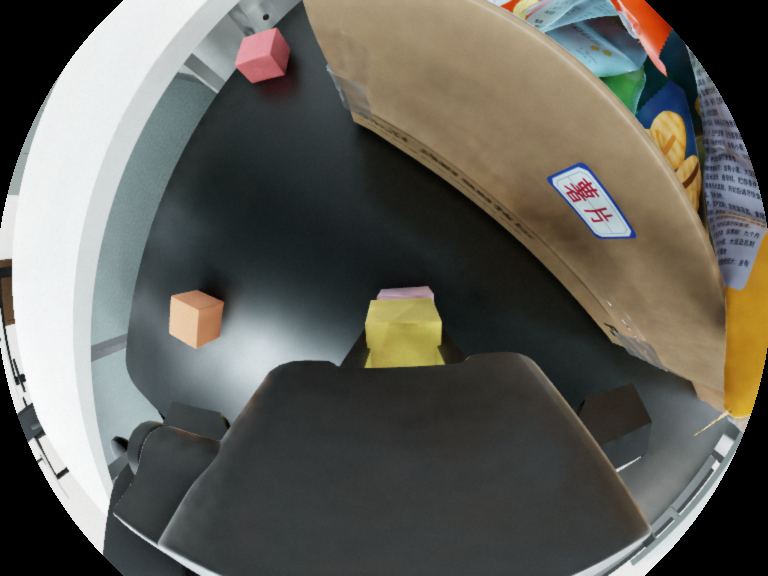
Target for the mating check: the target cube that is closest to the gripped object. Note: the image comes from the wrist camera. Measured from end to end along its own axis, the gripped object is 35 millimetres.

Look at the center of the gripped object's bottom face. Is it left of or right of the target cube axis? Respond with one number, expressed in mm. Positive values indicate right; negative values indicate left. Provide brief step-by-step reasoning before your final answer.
Leading end at (402,326), target cube at (407,323)
Gap along the axis ≈ 5.1 mm
Pushed straight on, it lands at (402,323)
Its miss has a component of 4.7 px left
Scale that way ≈ 1.64 px/mm
Offset = 4.7 / 1.64 = 2.9 mm
Answer: -2.9
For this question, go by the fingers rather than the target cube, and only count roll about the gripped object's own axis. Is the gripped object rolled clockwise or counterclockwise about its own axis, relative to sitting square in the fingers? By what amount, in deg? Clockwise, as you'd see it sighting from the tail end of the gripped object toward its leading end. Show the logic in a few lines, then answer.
Across its leading end, its midline runs from (372,327) to (431,324)
Square in the fingers, that would run from (372,327) to (431,324)
So it's rolled about 0°
Answer: 0 degrees
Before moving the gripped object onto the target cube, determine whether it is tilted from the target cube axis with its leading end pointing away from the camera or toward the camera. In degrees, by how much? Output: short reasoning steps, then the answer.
Leading end at (402,326)
30 mm back along its center line: (403,350)
If it were straight, that would be at (402,342)
The difference has a component of 8.4 px away from the camera
At about 1.92 px/mm, that's 8.4 / 1.92 = 4.4 mm
Its tail end leans asin(4.4 / 30) = 8° that way, so its leading end points toward the camera
Answer: toward, 8 degrees
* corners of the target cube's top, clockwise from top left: (376,296), (434,292), (436,348), (380,351)
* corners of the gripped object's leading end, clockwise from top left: (370,299), (431,297), (431,350), (374,352)
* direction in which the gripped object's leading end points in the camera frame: [0.04, -0.27, 0.96]
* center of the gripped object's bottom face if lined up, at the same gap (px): (407,325)
